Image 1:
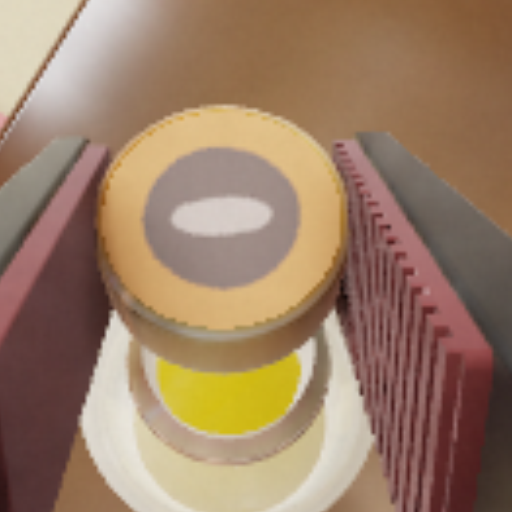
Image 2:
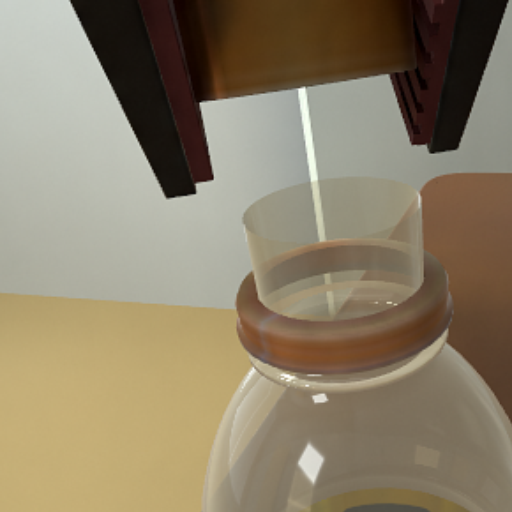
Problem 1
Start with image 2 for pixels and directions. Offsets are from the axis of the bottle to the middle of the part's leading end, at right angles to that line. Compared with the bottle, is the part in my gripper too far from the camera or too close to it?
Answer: It's too far from the camera.
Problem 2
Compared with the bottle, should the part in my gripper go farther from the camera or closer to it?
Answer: It should go closer to the camera.
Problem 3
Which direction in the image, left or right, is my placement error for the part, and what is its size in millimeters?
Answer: Left, 2 mm
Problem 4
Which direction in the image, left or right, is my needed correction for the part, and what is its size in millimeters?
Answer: Right, 2 mm
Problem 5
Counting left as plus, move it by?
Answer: -2 mm
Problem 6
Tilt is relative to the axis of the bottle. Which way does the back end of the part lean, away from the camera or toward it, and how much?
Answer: Away from the camera, 9 degrees.
